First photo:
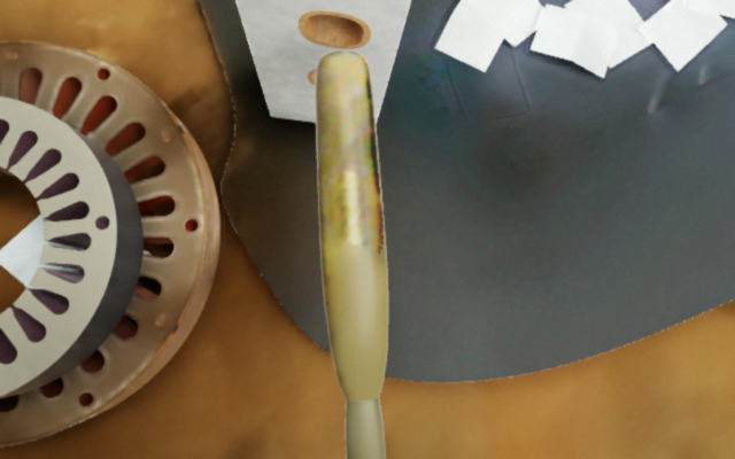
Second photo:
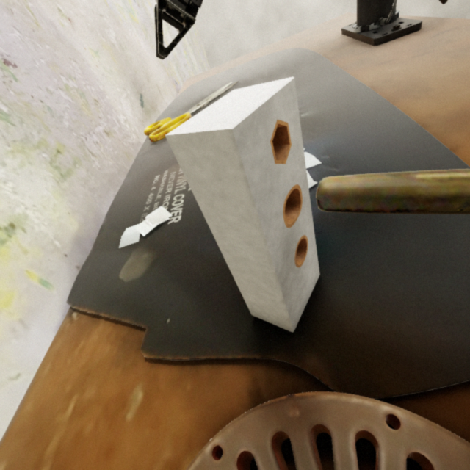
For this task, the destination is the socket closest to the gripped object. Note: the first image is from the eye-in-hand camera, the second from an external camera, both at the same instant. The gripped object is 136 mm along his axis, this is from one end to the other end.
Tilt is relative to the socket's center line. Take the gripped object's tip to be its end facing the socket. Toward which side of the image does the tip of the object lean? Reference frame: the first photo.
Left

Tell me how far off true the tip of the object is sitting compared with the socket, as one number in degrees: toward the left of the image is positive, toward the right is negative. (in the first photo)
9°

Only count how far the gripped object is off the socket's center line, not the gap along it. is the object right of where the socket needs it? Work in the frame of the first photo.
yes

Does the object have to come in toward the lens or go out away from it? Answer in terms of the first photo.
out

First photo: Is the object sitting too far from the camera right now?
No
